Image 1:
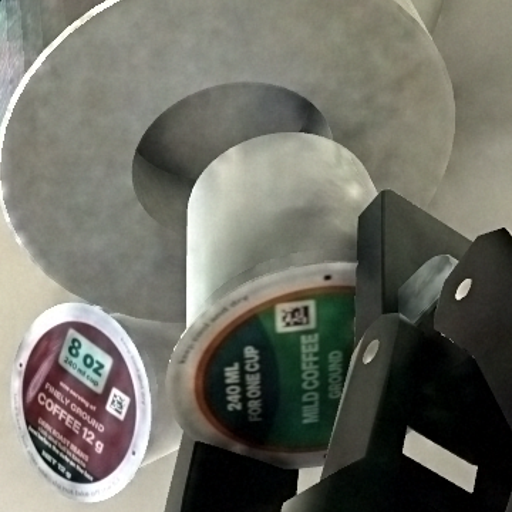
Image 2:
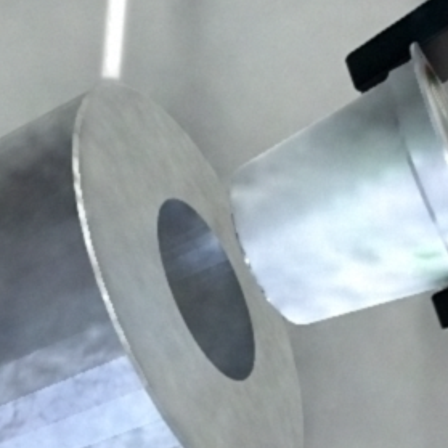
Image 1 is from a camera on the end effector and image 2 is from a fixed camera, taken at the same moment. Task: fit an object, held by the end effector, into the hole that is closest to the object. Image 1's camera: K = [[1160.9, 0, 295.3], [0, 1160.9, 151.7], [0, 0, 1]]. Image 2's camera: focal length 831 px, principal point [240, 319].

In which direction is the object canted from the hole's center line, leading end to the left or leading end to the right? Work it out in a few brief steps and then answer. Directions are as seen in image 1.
Leading end at [279, 200]
30 mm back along its center line: [304, 311]
If it were straight, that would be at [314, 312]
The difference has a component of 9.2 px to the left
At about 5.72 px/mm, that's 9.2 / 5.72 = 1.6 mm
Its tail end leans asin(1.6 / 30) = 3° that way, so its leading end points to the right
Answer: Right
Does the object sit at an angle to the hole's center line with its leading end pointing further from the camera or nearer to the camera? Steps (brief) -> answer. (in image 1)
If it were straight, the object would be seen about 43° from end-on
It's seen about 42° from end-on
Its tail end leans 43 - 42 = 1° nearer to the camera, so its leading end points further from the camera
Answer: Further
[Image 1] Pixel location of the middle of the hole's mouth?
[234, 165]
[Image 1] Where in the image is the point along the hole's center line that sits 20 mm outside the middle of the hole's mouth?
[252, 232]
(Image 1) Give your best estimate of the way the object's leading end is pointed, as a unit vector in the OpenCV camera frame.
[-0.16, -0.62, 0.77]
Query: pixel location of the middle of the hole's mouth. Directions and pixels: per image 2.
[209, 288]
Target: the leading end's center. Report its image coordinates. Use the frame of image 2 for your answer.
[266, 248]
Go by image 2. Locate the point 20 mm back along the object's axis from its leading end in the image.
[351, 212]
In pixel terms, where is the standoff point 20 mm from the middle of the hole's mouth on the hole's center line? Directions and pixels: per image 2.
[294, 253]
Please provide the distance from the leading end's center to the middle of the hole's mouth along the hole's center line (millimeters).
13.4 mm
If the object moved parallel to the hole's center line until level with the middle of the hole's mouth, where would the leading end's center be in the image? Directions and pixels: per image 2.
[212, 271]
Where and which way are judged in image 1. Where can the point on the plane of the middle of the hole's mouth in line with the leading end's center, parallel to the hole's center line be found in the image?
[265, 157]
